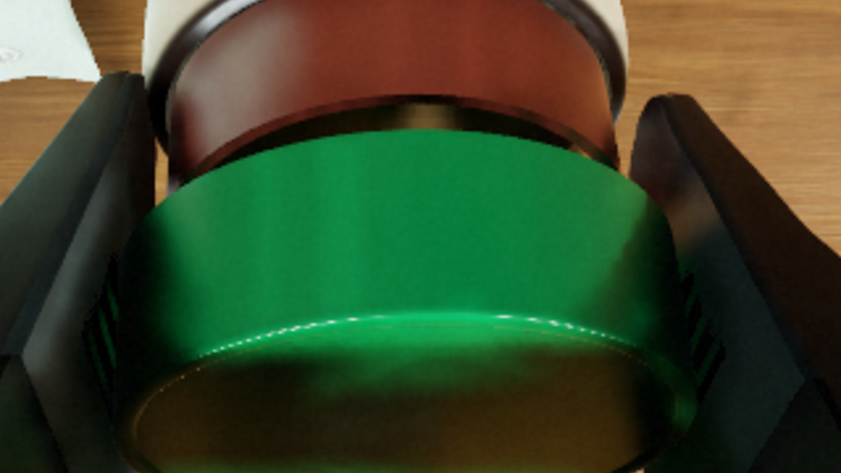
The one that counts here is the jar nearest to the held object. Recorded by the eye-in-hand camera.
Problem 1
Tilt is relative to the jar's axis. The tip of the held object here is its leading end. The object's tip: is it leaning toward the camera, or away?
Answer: toward
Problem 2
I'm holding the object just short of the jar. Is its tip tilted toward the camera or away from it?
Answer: Toward the camera.
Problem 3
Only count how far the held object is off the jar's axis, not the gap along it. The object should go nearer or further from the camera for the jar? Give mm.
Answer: Further, 2 mm.
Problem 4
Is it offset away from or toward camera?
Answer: Toward
